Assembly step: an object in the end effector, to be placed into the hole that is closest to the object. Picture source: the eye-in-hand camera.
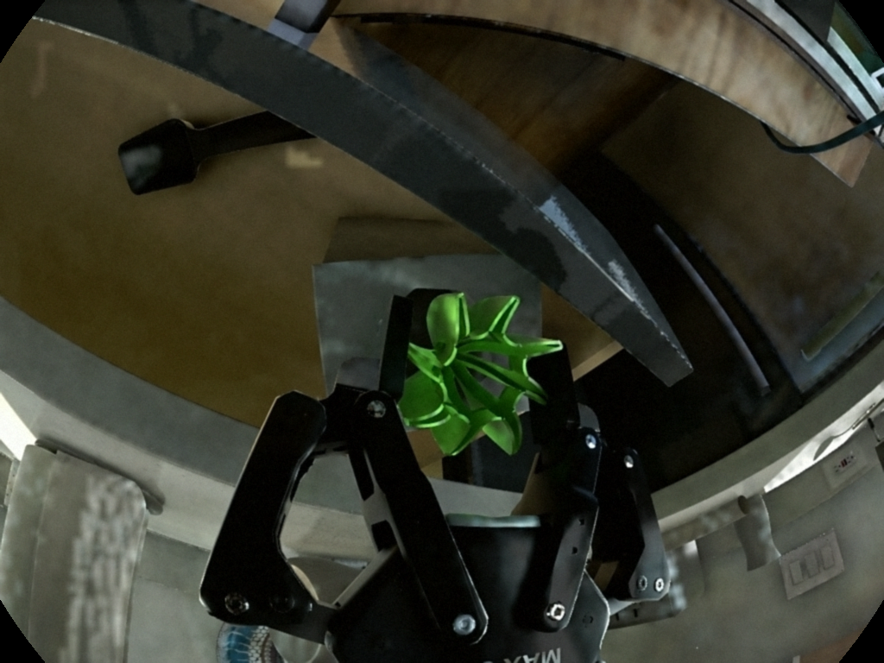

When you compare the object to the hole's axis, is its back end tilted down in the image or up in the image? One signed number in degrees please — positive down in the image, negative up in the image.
-2
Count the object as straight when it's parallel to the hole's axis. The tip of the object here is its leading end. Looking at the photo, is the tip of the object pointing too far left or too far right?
It's pointing too far left.
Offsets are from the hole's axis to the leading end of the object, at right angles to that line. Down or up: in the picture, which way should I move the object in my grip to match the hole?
up
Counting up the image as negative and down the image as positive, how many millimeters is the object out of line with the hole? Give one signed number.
+1.5 mm
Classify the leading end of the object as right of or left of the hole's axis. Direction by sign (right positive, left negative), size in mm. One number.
2.0
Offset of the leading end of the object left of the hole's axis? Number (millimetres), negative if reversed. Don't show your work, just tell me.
-2.0
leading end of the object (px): [443, 354]
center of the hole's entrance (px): [436, 349]
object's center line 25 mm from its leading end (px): [463, 366]
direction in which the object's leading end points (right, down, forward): [-0.30, -0.12, 0.95]
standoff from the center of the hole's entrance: 5.2 mm
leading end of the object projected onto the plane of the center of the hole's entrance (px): [441, 352]
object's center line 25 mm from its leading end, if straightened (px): [459, 369]
